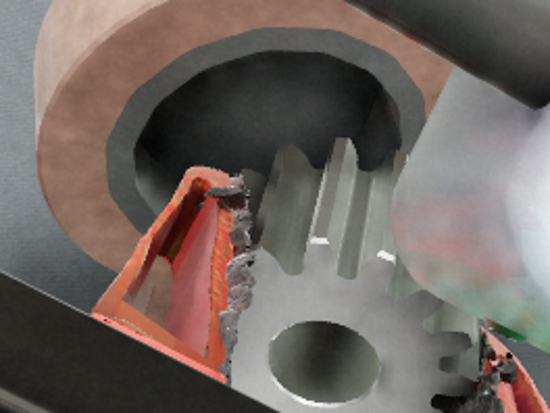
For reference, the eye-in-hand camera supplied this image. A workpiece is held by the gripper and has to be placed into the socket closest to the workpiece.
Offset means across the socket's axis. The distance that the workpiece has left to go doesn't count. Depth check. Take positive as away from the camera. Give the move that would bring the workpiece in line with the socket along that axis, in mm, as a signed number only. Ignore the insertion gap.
-4.2

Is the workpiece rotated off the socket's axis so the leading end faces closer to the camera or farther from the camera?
Farther

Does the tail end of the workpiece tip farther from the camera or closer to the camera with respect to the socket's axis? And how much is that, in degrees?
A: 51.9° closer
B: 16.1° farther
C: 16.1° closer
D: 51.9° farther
C

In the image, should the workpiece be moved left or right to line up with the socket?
Left

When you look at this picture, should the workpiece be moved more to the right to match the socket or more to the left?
left
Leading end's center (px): [344, 252]
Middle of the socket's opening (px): [270, 156]
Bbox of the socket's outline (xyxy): [134, 51, 401, 246]
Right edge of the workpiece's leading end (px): [480, 240]
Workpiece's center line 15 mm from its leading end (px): [332, 316]
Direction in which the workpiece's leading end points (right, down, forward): [0.12, -0.53, 0.84]
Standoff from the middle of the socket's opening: 20.2 mm
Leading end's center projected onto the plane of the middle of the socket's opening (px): [318, 161]
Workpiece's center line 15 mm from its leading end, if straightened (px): [366, 330]
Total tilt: 22.9°
